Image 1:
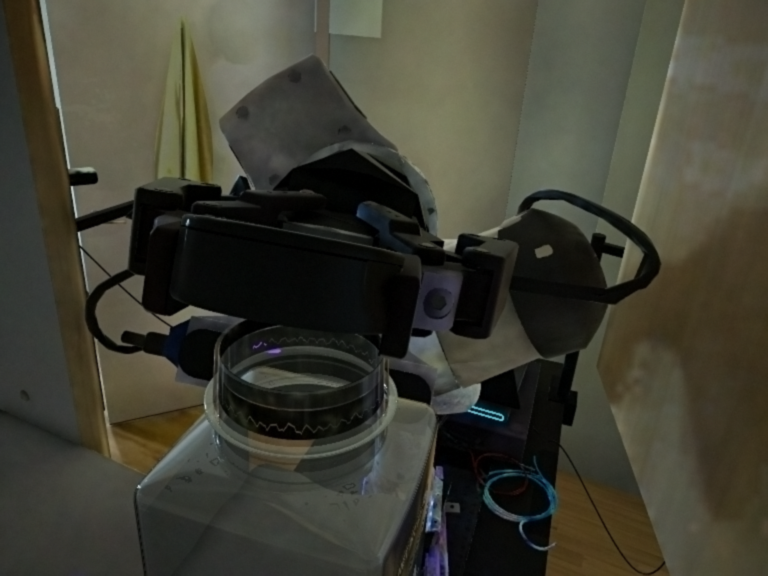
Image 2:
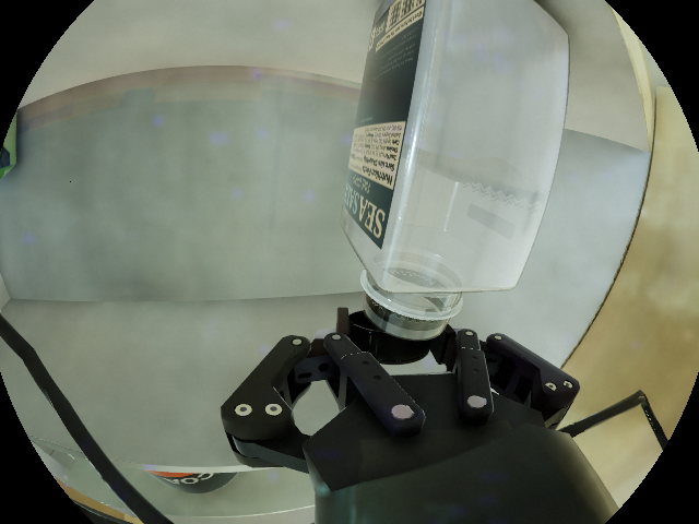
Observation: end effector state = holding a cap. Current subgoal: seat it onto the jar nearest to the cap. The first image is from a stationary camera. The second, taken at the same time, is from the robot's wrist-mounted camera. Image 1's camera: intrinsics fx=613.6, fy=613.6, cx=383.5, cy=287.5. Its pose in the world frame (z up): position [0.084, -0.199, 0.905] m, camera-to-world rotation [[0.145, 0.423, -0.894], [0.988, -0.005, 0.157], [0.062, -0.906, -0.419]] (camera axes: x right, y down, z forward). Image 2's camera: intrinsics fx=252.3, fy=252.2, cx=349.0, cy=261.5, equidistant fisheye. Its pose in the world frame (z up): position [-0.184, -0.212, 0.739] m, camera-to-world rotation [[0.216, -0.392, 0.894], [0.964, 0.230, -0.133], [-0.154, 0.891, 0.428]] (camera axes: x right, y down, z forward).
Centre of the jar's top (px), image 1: (303, 344)
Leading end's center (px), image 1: (283, 311)
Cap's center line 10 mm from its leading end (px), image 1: (290, 271)
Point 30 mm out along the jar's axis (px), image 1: (304, 245)
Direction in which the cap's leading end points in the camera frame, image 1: [-0.18, 0.98, 0.05]
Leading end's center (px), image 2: (390, 319)
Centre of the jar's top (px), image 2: (405, 310)
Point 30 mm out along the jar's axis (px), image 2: (391, 349)
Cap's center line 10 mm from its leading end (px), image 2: (388, 334)
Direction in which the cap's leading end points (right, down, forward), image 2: [0.05, -1.00, -0.06]
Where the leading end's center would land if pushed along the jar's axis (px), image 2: (397, 296)
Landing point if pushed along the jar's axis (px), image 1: (284, 371)
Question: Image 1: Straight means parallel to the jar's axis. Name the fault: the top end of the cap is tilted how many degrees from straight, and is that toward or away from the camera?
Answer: 21 degrees away from the camera
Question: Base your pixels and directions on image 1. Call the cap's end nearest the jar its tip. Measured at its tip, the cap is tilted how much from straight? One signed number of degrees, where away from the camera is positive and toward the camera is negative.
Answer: -21°
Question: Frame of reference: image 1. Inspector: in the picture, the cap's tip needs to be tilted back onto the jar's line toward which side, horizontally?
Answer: Right
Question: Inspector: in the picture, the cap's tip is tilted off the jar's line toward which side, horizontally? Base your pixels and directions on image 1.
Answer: Left
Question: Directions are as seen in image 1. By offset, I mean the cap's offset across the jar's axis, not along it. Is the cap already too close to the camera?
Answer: Yes
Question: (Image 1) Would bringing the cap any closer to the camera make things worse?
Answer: Yes
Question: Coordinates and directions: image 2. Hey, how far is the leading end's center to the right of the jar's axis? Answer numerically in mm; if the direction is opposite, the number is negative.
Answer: -6.9
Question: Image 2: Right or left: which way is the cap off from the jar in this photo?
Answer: It's off to the left.
